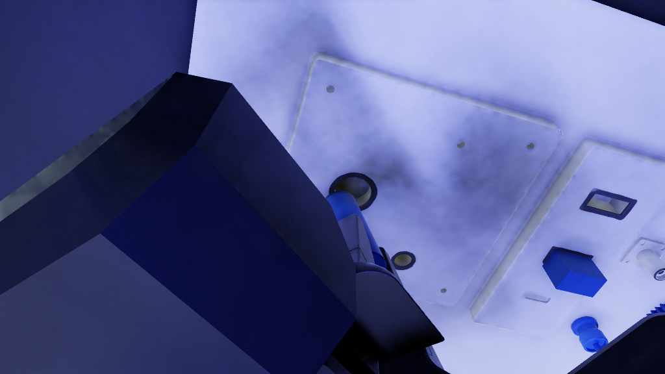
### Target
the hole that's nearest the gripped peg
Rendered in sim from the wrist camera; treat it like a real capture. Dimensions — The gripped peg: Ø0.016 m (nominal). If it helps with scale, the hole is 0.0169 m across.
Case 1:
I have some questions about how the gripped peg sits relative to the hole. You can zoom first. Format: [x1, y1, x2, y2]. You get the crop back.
[290, 160, 410, 280]
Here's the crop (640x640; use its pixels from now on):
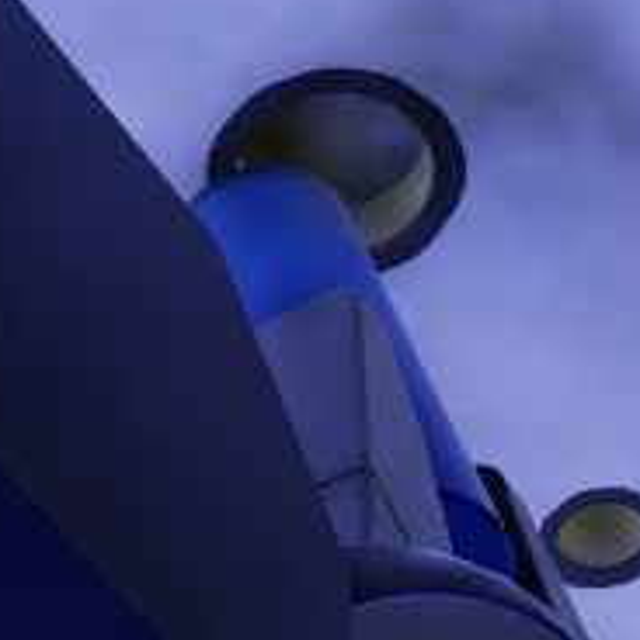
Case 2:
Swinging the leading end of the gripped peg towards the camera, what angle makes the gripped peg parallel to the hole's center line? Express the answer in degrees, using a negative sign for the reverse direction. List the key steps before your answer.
If it were straight, the gripped peg would be seen about 35° from end-on
It's seen about 30° from end-on
Its back end leans 35 - 30 = 5° towards the camera, so its leading end points away from the camera
=> +5
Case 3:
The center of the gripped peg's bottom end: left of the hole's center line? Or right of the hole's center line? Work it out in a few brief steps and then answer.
Leading end at (260, 244), hole at (334, 177)
Gap along the axis ≈ 2.9 mm
Pushed straight in, it lands at (259, 225)
Its miss has a component of 78.0 px left
Scale that way ≈ 11.56 px/mm
Offset = 78.0 / 11.56 = 6.7 mm
=> left
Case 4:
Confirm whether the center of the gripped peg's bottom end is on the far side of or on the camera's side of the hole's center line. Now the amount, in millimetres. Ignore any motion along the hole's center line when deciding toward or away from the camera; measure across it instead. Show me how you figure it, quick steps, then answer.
Leading end at (260, 244), hole at (334, 177)
Gap along the axis ≈ 2.9 mm
Pushed straight in, it lands at (259, 225)
Its miss has a component of 43.3 px away from the camera
Scale that way ≈ 9.58 px/mm
Offset = 43.3 / 9.58 = 4.5 mm
=> far side, 4.5 mm
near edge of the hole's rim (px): (330, 92)
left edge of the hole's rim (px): (234, 183)
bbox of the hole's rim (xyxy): [234, 92, 434, 259]
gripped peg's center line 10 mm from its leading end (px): (283, 301)
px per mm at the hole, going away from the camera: 9.7
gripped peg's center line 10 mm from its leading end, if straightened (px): (262, 313)
